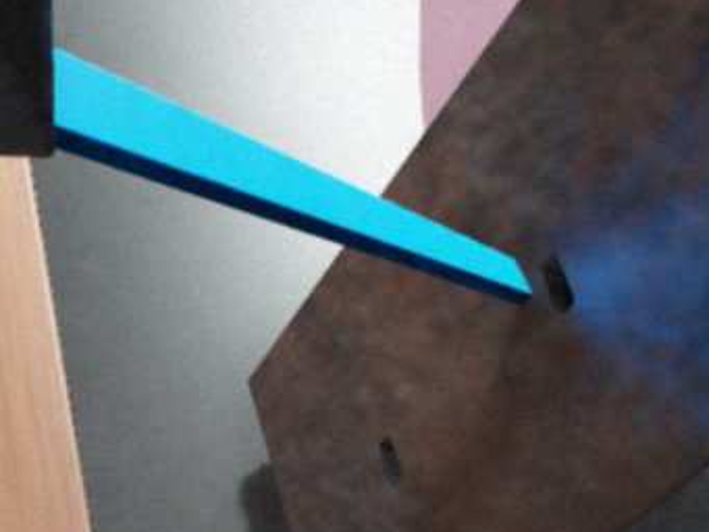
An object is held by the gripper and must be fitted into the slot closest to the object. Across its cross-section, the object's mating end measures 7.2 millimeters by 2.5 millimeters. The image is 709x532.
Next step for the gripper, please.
Tilt the object's tail end 7° down in the image and 7° away from the camera, pivoting on its leading end. Move the object 1.0 mm up in the image and 3.1 mm toward the camera. Then slide it straight in.
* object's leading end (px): (520, 284)
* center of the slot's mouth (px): (557, 284)
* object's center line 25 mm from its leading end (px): (371, 224)
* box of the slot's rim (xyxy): [539, 249, 575, 318]
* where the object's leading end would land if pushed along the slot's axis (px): (540, 288)
